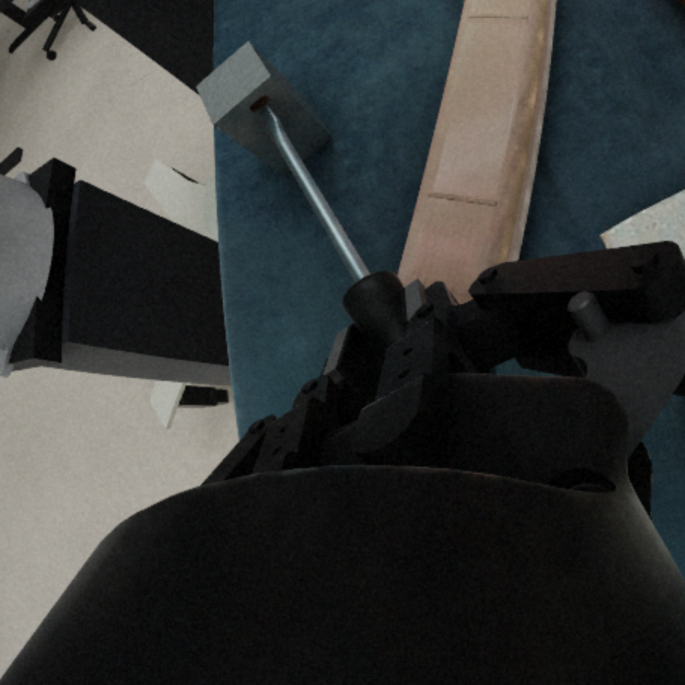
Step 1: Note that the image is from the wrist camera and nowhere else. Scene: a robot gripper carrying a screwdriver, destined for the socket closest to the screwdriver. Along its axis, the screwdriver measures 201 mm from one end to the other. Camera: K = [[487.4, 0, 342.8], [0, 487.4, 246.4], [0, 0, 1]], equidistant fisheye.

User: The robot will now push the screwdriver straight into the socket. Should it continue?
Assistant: No. Shift the screwdriver 2.5 mm toward the camera. Then slide it straight in.
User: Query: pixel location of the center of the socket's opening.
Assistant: [259, 103]
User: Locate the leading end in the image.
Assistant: [263, 110]
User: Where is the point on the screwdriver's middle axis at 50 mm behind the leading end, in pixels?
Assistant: [307, 182]
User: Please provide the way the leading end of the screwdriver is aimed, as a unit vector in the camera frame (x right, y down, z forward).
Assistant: [-0.45, -0.76, 0.47]
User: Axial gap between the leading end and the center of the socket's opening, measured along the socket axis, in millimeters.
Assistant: 2.8 mm
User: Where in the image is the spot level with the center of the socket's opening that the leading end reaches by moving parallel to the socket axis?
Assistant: [261, 106]
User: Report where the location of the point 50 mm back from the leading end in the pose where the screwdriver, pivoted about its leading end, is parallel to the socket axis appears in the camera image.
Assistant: [306, 184]
